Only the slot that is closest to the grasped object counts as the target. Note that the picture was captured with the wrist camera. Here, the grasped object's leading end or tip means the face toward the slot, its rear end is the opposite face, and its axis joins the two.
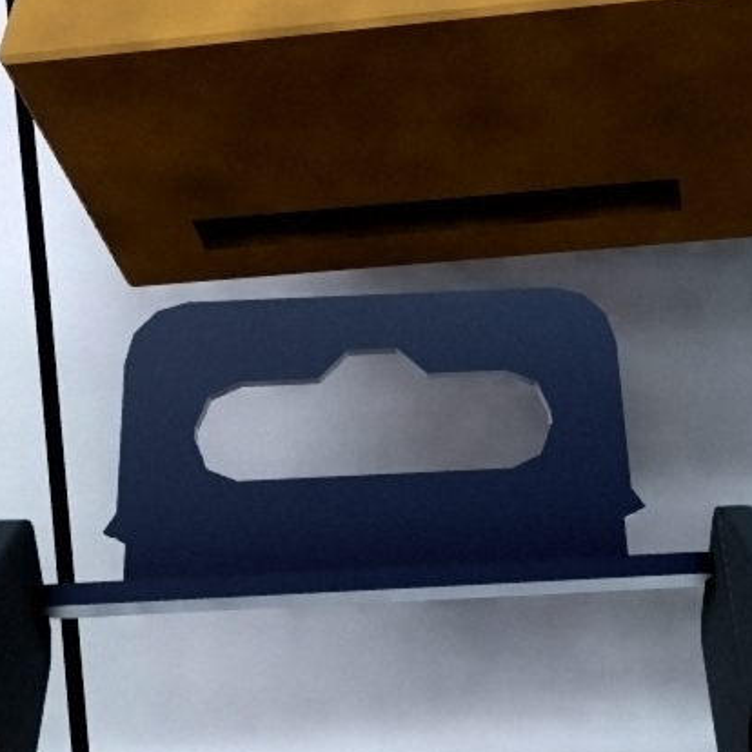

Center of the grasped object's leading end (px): x=371, y=297
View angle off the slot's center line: 53°

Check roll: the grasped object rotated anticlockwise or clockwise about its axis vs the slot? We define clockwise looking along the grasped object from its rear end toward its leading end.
Clockwise
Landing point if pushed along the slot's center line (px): x=375, y=213
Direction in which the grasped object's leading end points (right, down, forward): [-0.05, -0.90, 0.43]

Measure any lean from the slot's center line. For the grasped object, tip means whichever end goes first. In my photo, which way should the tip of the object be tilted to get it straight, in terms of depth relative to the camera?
Away from the camera

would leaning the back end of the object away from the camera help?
no

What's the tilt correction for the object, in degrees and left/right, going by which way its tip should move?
4° right

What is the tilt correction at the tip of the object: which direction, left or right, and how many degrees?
Right, 4°
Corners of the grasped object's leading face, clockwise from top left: x=147, y=303, x=591, y=285, x=588, y=291, x=151, y=310
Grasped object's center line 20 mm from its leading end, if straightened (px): x=359, y=520
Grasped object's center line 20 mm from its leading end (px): x=377, y=540
